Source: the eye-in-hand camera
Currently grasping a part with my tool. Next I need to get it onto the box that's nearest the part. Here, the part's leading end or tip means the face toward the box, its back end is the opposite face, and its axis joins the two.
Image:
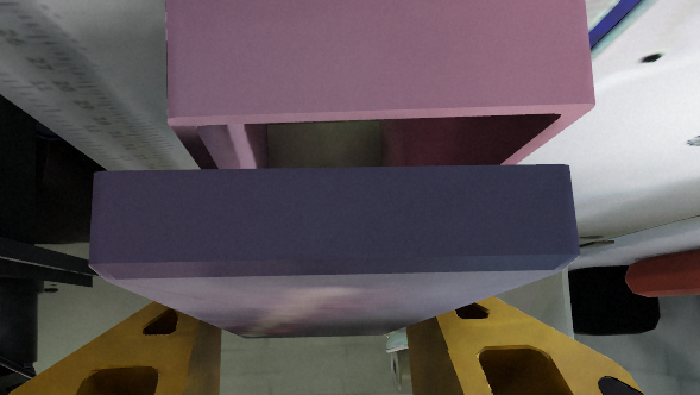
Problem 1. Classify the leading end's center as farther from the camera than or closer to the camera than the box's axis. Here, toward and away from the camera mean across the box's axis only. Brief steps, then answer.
Leading end at (318, 274), box at (341, 222)
Gap along the axis ≈ 8.2 mm
Pushed straight on, it lands at (316, 225)
Its miss has a component of 2.1 px farther from the camera
Scale that way ≈ 1.05 px/mm
Offset = 2.1 / 1.05 = 2.0 mm
Final answer: farther
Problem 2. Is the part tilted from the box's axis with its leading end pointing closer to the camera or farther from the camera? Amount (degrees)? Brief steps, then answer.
If it were straight, the part would be seen about 85° from end-on
It's seen about 81° from end-on
Its back end leans 85 - 81 = 4° closer to the camera, so its leading end points farther from the camera
Final answer: farther, 4°
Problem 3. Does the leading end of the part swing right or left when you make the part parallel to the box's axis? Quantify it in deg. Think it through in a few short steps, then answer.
Leading end at (318, 274)
10 mm back along its center line: (319, 335)
If it were straight, that would be at (320, 335)
The difference has a component of 0.9 px left
At about 6.11 px/mm, that's 0.9 / 6.11 = 0.1 mm
Its back end leans asin(0.1 / 10) = 1° that way, so its leading end points right
Final answer: left, 1°
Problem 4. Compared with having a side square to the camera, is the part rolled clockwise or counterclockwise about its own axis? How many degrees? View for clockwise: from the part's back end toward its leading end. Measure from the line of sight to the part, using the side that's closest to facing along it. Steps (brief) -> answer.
Across its leading end, its midline runs from (207, 276) to (427, 272)
Square to the camera, that would run from (208, 277) to (427, 271)
So it's rolled about 2° clockwise
Final answer: clockwise, 2°
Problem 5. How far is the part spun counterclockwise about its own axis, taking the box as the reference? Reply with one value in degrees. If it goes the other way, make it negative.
0
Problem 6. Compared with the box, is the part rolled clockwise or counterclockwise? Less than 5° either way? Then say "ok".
ok
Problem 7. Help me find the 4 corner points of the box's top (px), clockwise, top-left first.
(157, 115), (608, 101), (395, 253), (262, 258)
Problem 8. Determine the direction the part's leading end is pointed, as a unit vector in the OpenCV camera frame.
[-0.03, -0.98, 0.19]
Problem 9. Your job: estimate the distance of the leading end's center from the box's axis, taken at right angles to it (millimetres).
4.8 mm
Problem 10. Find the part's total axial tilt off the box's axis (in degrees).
5°
